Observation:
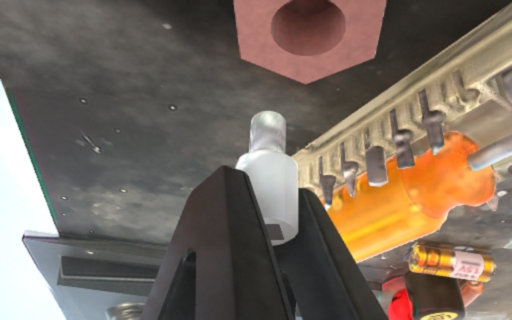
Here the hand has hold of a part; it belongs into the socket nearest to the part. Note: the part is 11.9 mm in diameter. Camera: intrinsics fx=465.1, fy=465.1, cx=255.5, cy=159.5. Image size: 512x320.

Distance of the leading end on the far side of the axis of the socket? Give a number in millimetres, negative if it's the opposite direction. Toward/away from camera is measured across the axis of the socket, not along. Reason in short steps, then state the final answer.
Leading end at [268, 121], socket at [308, 28]
Gap along the axis ≈ 25.2 mm
Pushed straight in, it lands at [272, 35]
Its miss has a component of 6.8 px away from the camera
Scale that way ≈ 3.37 px/mm
Offset = 6.8 / 3.37 = 2.0 mm
Final answer: 2.0
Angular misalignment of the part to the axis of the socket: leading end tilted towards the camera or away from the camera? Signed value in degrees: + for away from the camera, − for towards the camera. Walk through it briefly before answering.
If it were straight, the part would be seen about 52° from end-on
It's seen about 51° from end-on
Its back end leans 52 - 51 = 1° towards the camera, so its leading end points away from the camera
Final answer: 1
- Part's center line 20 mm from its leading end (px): [264, 207]
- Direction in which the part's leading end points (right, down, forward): [0.05, -0.83, 0.56]
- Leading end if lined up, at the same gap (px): [308, 115]
